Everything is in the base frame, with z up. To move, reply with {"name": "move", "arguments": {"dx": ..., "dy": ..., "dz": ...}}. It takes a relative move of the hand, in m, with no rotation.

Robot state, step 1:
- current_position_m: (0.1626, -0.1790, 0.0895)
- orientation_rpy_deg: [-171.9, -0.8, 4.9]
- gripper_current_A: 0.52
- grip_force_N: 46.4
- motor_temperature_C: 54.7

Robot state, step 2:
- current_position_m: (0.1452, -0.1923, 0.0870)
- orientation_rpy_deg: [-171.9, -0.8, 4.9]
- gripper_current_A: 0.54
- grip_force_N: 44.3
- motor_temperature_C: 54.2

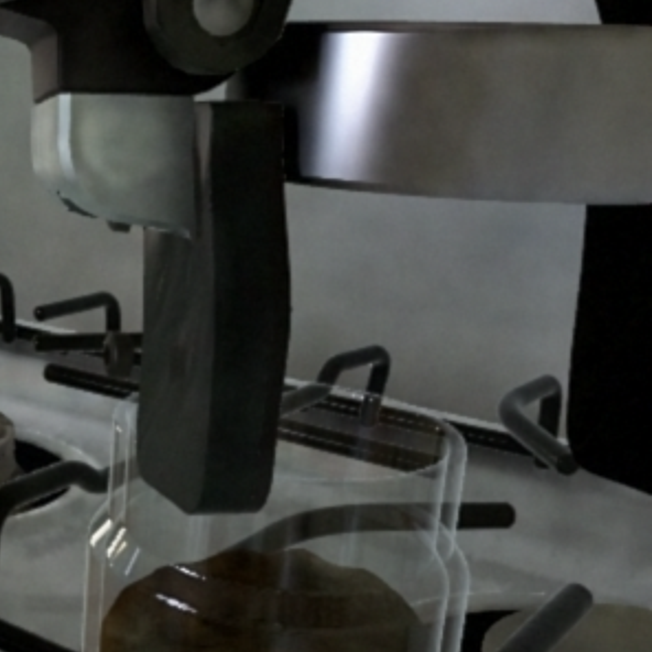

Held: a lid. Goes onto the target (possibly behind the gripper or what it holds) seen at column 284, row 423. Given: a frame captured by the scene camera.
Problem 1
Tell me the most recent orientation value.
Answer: [-171.9, -0.8, 4.9]
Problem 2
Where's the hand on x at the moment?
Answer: 0.1452 m
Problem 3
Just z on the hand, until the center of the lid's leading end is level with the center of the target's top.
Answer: {"name": "move", "arguments": {"dx": 0.0000, "dy": 0.0000, "dz": -0.0295}}
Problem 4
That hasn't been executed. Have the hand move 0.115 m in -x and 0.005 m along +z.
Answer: {"name": "move", "arguments": {"dx": -0.1150, "dy": 0.0000, "dz": 0.0050}}
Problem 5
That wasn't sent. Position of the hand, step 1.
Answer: (0.1626, -0.1790, 0.0895)
